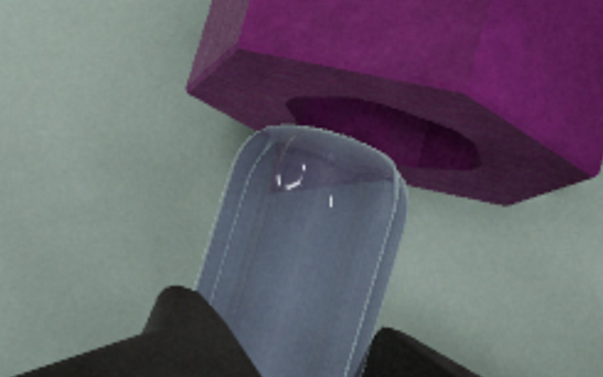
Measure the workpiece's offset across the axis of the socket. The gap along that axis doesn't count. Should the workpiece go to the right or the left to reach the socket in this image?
The right
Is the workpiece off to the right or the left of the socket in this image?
The left
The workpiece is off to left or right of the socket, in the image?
Left
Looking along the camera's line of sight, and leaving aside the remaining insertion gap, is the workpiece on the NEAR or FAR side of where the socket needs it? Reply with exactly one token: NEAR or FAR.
FAR
